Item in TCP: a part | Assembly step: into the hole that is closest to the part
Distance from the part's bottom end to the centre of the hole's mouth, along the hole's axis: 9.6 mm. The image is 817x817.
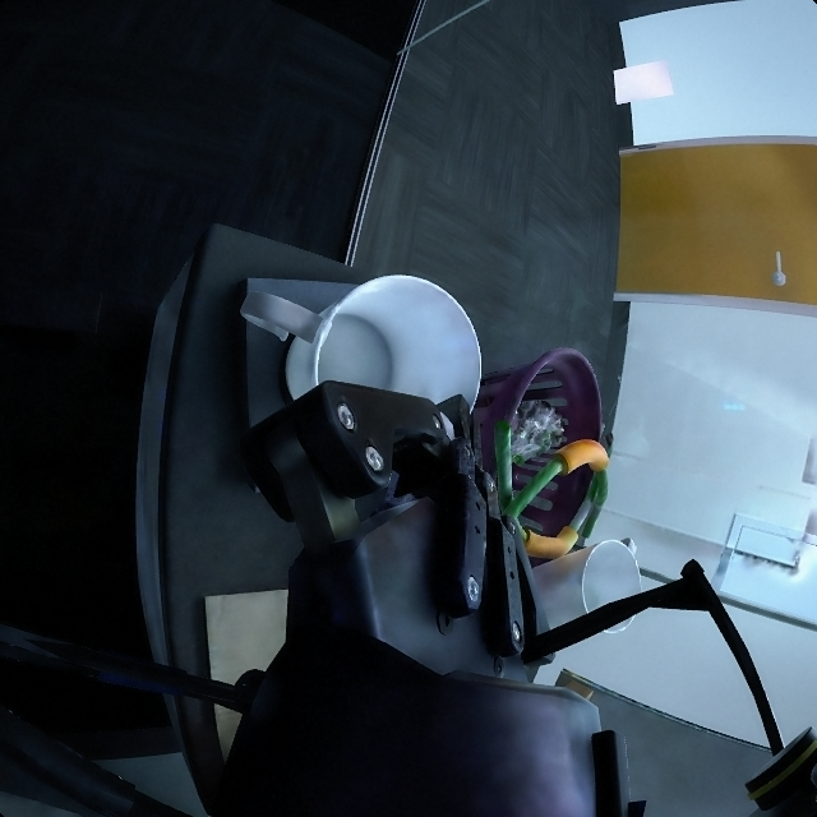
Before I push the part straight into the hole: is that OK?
No. Swing the part's back end 2° down in the image and 12° away from the camera, pivoting on its leading end. Move the part 3.5 mm down in the image. Then guide it straight in.
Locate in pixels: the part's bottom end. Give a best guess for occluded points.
x=339, y=368
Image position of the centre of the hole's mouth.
x=330, y=373
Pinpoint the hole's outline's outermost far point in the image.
x=375, y=381
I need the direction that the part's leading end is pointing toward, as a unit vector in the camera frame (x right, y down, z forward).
[-0.48, -0.10, 0.87]
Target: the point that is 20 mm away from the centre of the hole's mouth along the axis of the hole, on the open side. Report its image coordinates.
x=347, y=376
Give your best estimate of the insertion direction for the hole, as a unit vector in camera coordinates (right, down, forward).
[-0.64, -0.16, 0.75]
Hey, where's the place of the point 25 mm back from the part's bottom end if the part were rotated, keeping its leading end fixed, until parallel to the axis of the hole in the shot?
x=363, y=372
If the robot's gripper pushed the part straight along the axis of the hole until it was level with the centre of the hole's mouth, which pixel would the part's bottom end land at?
x=331, y=367
